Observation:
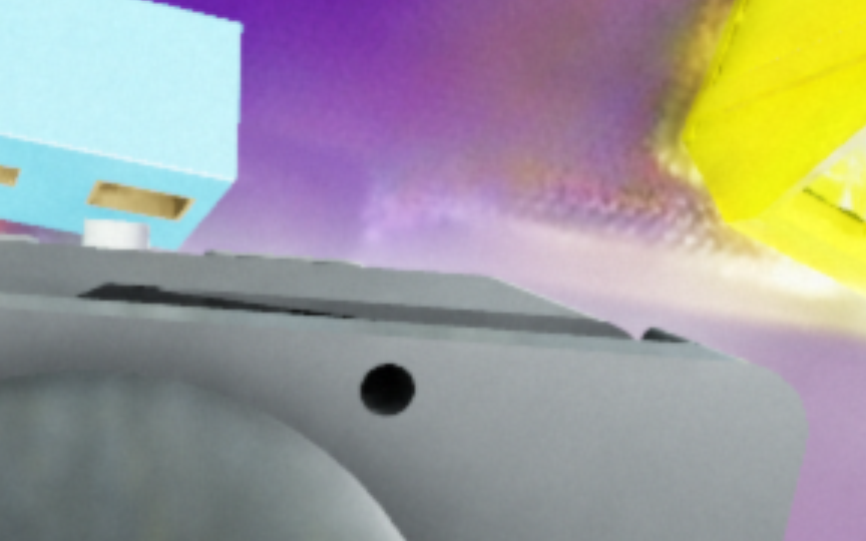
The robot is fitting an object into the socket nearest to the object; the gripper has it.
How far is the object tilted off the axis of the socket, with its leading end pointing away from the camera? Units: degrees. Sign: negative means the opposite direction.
-4

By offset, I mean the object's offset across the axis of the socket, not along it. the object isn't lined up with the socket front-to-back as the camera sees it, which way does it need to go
back, away from the camera

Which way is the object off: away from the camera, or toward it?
toward

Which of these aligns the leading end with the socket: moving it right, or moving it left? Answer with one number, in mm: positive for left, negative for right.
-4.2

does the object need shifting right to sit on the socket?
yes

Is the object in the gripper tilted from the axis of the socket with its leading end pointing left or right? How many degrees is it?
0 degrees

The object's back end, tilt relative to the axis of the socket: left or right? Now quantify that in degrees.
0 degrees

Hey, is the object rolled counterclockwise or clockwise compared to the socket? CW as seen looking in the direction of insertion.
counterclockwise

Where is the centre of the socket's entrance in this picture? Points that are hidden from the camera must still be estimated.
[139, 201]

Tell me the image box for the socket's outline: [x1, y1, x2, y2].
[89, 181, 191, 219]

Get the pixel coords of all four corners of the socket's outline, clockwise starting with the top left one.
[101, 181], [191, 199], [175, 219], [89, 203]

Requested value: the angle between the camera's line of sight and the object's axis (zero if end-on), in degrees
68 degrees

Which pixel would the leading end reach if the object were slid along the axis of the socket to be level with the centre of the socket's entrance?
[119, 194]
